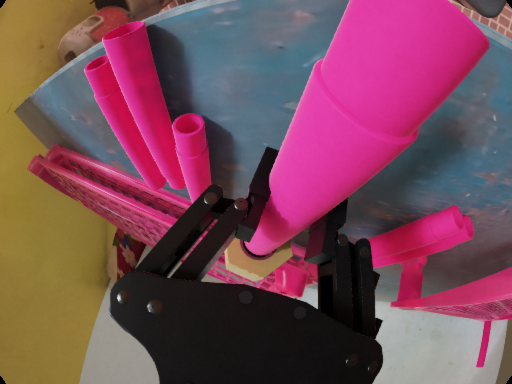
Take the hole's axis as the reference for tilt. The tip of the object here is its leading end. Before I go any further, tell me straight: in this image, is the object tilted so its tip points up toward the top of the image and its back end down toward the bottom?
Yes
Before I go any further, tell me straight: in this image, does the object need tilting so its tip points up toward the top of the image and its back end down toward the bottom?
No
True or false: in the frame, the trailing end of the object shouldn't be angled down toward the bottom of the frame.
True
